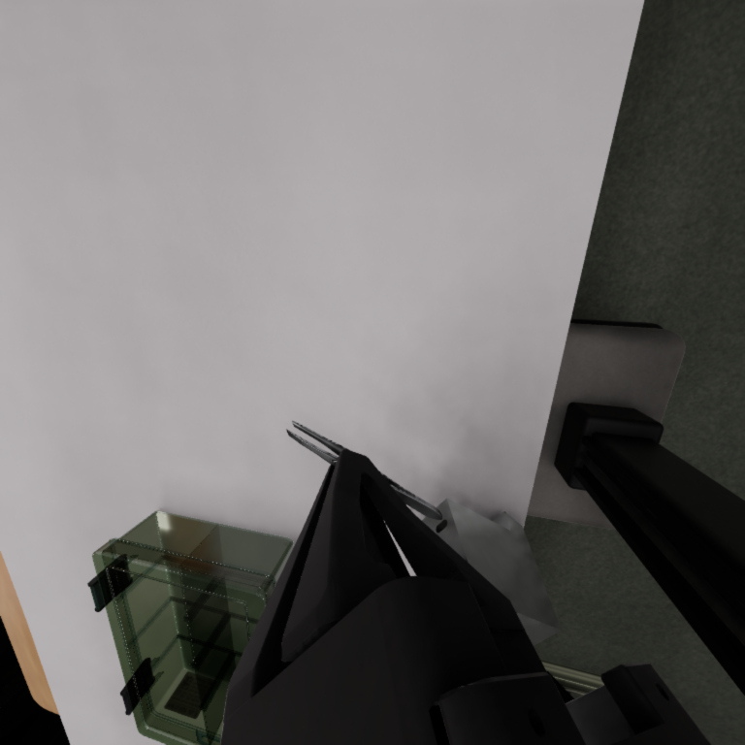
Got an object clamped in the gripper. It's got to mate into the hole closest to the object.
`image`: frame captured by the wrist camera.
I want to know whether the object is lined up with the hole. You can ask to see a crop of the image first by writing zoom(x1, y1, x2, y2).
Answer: zoom(370, 470, 470, 570)
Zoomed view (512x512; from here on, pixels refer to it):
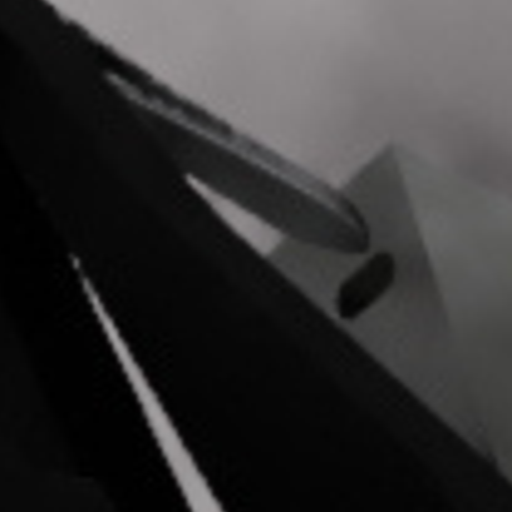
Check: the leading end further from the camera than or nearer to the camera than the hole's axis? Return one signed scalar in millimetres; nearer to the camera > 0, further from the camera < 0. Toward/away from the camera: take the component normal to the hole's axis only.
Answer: -0.6
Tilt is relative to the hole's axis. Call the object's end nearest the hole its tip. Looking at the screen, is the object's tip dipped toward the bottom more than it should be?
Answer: Yes
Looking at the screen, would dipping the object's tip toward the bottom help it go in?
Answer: No
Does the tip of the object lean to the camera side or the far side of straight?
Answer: It leans to the camera side, by 6.4°.
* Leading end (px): (365, 244)
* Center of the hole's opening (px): (365, 286)
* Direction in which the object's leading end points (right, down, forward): [0.82, 0.55, 0.16]
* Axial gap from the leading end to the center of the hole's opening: 1.0 mm
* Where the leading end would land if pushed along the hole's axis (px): (372, 248)
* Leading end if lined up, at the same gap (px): (357, 282)
